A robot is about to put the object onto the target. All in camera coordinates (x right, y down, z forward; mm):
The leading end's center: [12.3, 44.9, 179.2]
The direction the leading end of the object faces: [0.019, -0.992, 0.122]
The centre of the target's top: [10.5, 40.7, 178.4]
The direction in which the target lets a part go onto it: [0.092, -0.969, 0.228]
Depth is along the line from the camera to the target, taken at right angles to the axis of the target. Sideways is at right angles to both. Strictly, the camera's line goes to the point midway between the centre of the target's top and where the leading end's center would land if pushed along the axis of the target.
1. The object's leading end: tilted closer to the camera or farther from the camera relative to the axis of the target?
closer
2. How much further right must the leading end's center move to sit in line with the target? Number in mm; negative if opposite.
-2.0
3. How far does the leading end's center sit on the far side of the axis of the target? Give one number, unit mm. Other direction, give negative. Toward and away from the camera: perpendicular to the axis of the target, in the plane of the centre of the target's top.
1.8
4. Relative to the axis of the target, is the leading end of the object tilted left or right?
left
